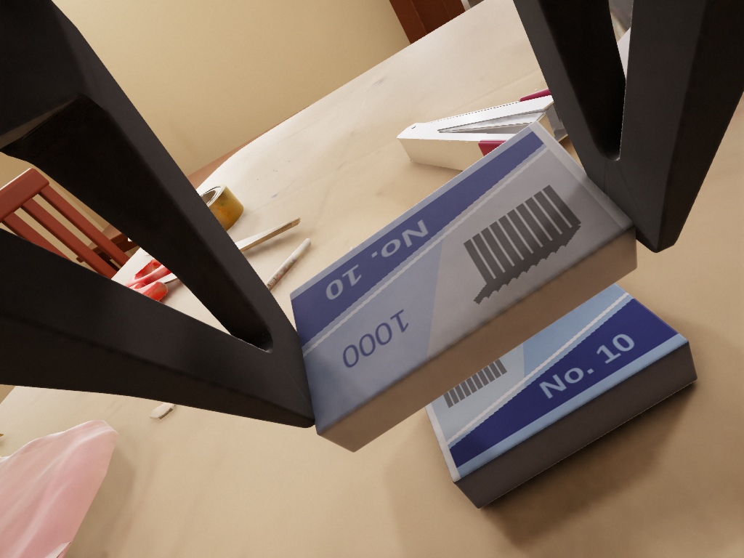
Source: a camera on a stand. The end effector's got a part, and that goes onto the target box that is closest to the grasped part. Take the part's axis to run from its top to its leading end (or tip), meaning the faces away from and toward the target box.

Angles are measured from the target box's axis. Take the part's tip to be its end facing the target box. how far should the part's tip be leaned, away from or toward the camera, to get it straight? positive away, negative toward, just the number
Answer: -16°

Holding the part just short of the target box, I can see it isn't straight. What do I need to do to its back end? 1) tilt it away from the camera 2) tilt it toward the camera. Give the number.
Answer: 1

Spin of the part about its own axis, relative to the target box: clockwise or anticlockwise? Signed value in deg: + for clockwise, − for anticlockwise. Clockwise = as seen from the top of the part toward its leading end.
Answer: 0

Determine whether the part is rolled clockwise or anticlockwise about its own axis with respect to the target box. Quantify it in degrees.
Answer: 0 degrees

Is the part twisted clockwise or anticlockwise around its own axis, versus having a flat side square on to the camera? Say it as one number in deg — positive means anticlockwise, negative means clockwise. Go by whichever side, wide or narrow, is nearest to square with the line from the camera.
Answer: +3

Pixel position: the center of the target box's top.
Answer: (526, 357)

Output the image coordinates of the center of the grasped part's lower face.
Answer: (458, 297)

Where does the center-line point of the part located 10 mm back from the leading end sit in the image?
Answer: (441, 271)

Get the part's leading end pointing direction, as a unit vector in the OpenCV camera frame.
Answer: [0.45, 0.52, 0.73]

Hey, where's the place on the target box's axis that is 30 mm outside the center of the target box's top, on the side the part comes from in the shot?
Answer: (474, 265)

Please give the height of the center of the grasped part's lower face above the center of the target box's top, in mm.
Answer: 25 mm

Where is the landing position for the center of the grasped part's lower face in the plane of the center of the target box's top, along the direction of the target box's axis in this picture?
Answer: (502, 368)
